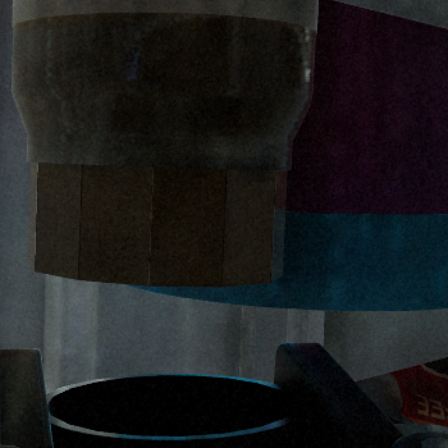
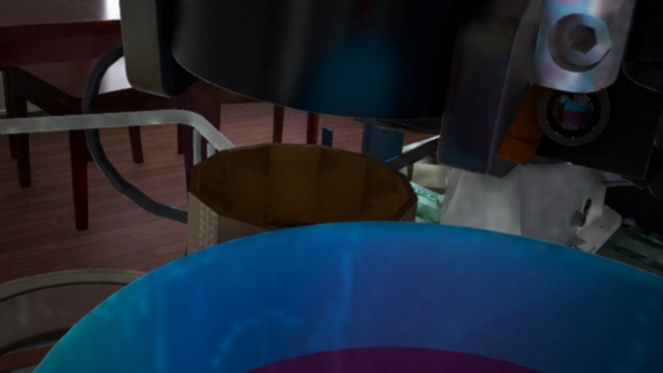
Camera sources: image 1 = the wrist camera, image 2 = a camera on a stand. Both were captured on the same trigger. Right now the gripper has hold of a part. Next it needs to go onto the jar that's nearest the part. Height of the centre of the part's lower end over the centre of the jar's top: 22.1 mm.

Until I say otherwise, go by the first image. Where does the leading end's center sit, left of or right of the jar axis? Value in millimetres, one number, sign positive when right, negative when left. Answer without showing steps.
3
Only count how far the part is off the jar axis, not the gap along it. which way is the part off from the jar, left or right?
right
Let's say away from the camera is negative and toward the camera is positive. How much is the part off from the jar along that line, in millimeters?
-8 mm
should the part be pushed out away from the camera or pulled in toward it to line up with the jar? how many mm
pulled in toward the camera, 8 mm
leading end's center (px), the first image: (169, 402)
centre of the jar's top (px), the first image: (154, 271)
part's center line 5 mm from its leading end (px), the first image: (170, 432)
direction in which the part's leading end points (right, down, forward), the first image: [-0.04, -1.00, -0.06]
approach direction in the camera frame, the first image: [0.03, -1.00, -0.08]
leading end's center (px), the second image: (325, 66)
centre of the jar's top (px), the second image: (304, 181)
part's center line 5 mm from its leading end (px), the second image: (330, 32)
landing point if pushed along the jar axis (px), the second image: (314, 205)
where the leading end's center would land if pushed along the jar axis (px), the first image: (175, 265)
